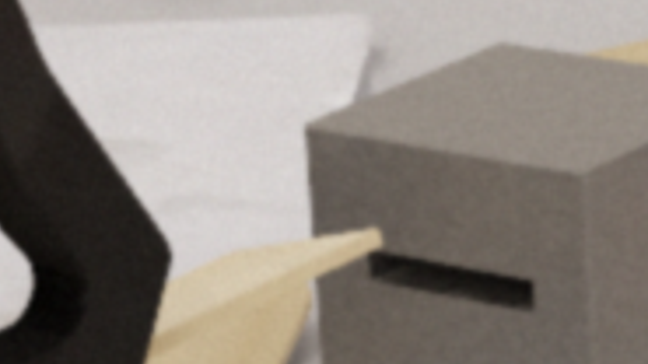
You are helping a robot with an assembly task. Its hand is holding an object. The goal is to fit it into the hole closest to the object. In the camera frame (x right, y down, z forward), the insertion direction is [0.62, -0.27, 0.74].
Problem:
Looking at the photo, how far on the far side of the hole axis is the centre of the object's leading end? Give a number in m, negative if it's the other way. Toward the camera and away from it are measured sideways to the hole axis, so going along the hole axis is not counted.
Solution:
-0.0063

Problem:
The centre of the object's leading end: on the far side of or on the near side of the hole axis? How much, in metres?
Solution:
near side, 0.0063 m

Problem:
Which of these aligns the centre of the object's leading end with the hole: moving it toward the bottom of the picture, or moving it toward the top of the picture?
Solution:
down

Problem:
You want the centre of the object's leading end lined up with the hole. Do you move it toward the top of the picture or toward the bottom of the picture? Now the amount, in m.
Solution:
down, 0.0087 m

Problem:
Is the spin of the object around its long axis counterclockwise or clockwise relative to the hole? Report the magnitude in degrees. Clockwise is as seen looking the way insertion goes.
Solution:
counterclockwise, 16°

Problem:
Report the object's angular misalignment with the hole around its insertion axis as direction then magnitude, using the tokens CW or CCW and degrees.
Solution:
CCW 16
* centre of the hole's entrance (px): (450, 280)
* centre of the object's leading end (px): (306, 247)
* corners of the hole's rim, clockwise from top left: (368, 249), (533, 281), (534, 312), (370, 280)
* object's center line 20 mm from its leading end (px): (168, 314)
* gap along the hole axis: 0.0233 m
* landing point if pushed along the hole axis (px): (456, 180)
